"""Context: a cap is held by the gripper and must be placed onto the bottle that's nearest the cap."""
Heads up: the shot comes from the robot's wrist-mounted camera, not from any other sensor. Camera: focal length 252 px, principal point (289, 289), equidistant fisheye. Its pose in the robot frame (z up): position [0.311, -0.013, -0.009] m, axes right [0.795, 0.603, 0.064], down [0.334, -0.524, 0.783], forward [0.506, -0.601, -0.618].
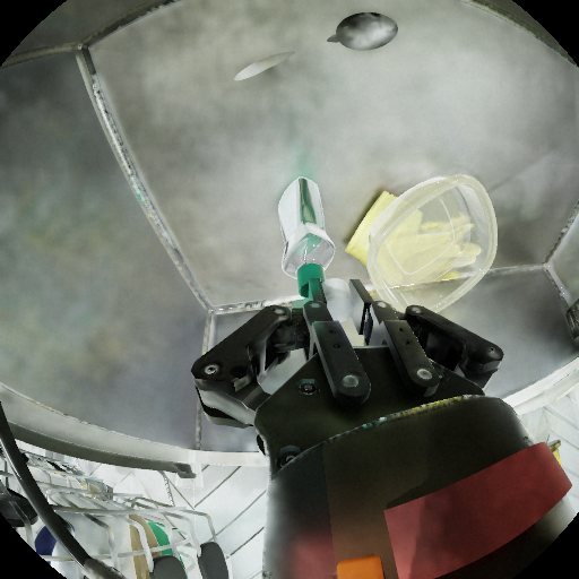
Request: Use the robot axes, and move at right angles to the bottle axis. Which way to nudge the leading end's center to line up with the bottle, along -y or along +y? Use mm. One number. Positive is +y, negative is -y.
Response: -10.4
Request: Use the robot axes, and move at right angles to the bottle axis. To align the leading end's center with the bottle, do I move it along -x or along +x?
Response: -x
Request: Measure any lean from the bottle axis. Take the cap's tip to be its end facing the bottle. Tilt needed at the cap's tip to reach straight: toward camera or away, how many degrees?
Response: Toward, 13°
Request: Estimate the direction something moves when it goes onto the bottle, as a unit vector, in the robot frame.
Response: [0.00, 0.00, -1.00]
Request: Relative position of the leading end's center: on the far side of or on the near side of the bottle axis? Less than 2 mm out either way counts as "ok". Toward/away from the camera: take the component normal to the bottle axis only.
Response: ok
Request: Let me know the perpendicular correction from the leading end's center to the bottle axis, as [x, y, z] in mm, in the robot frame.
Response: [-8.1, -10.4, 0.0]
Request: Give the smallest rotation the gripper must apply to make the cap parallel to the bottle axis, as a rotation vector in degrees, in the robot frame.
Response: [9, 9, 0]
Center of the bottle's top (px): (313, 290)
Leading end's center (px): (333, 292)
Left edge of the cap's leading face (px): (316, 295)
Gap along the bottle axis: 4.9 mm
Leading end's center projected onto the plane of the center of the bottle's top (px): (331, 286)
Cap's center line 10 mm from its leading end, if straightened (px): (335, 304)
